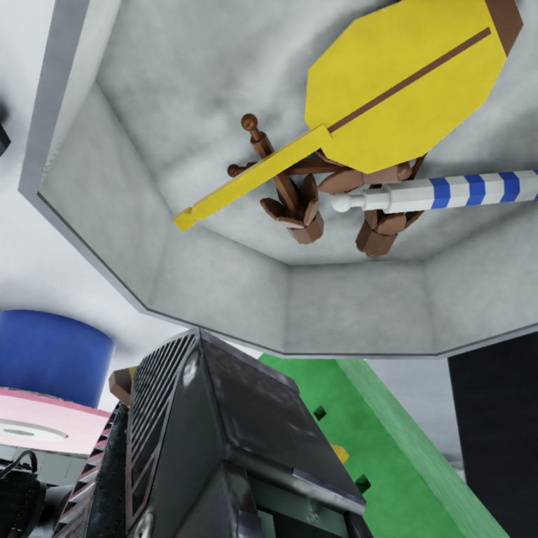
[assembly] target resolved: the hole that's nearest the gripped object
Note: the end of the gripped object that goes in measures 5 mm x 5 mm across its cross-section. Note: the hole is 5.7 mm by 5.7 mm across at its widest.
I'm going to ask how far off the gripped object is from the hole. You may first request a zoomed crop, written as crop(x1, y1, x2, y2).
crop(310, 400, 420, 510)
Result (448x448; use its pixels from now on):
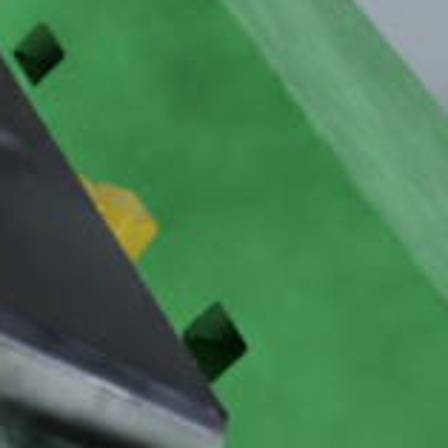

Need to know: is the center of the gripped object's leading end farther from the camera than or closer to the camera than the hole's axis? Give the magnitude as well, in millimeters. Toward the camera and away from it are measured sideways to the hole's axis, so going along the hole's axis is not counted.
farther, 2 mm

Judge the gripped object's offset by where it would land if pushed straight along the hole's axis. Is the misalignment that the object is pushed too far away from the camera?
Yes

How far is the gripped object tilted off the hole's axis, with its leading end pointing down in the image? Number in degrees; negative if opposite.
0

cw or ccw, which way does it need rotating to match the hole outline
cw

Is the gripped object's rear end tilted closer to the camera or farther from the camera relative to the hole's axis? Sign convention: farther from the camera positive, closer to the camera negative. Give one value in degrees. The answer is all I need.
7

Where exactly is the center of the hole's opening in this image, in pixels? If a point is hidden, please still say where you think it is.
(213, 341)

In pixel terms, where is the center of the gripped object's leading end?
(132, 229)

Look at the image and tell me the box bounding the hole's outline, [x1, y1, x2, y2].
[179, 298, 249, 386]

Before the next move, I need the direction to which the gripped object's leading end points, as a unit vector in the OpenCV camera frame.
[0.73, 0.44, 0.52]

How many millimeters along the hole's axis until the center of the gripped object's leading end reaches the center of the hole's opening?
15 mm

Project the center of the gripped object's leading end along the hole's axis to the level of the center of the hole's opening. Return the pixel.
(212, 255)
